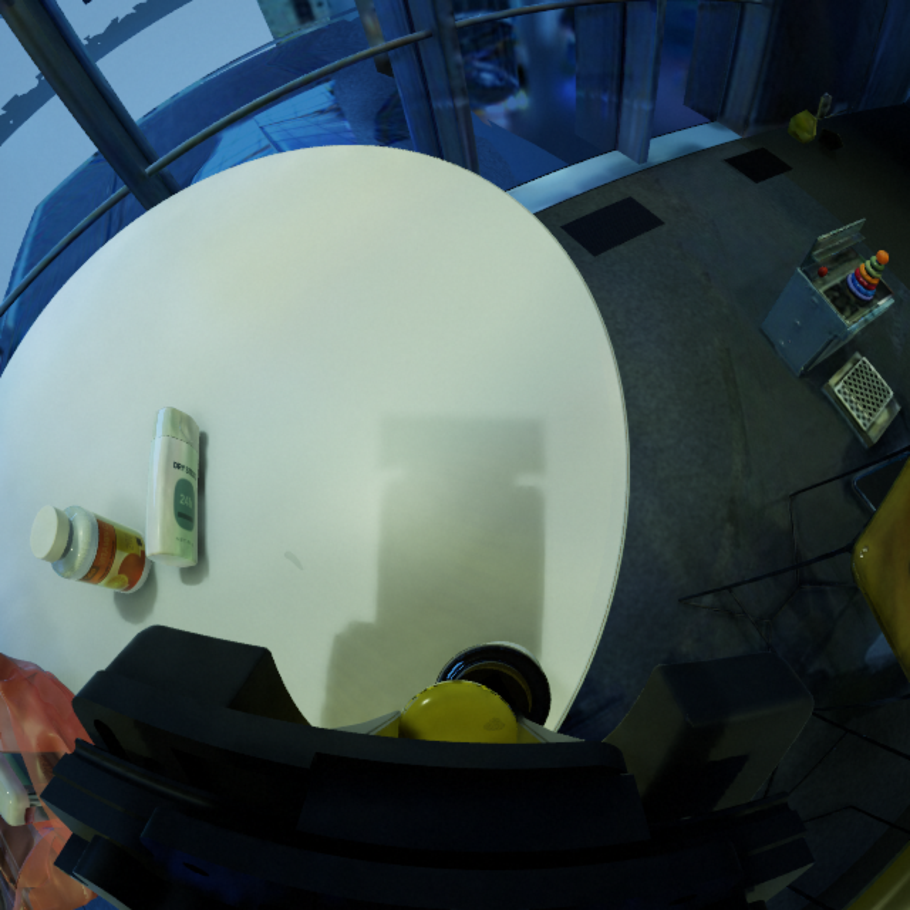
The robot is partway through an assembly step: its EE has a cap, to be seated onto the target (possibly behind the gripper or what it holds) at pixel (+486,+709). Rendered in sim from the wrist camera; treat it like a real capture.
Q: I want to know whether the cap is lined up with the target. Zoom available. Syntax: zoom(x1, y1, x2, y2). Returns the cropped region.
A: zoom(340, 580, 600, 840)
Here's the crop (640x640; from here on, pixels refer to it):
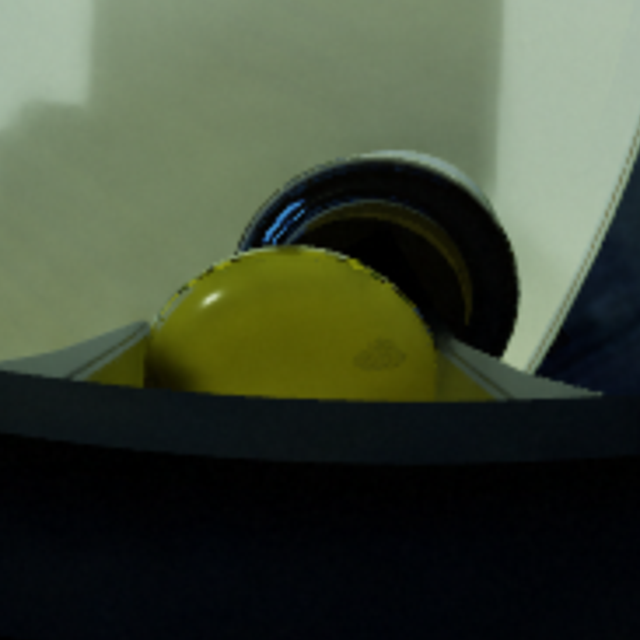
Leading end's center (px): [289, 379]
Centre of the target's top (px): [360, 317]
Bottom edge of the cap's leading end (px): [289, 506]
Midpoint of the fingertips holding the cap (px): [283, 353]
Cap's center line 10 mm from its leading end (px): [288, 393]
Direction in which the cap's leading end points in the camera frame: [0.01, 0.40, 0.92]

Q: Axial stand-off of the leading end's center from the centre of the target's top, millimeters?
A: Hard to tell when looking along the axis: about 4 to 23 mm. A side view would settle it.
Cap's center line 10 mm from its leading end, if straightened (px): [278, 393]
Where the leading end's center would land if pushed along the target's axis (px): [300, 364]

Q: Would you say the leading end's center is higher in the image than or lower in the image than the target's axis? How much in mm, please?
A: Lower, 7.6 mm

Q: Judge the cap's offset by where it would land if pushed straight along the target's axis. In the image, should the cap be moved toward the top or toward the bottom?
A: Top

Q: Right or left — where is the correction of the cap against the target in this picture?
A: Right

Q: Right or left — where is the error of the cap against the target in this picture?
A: Left
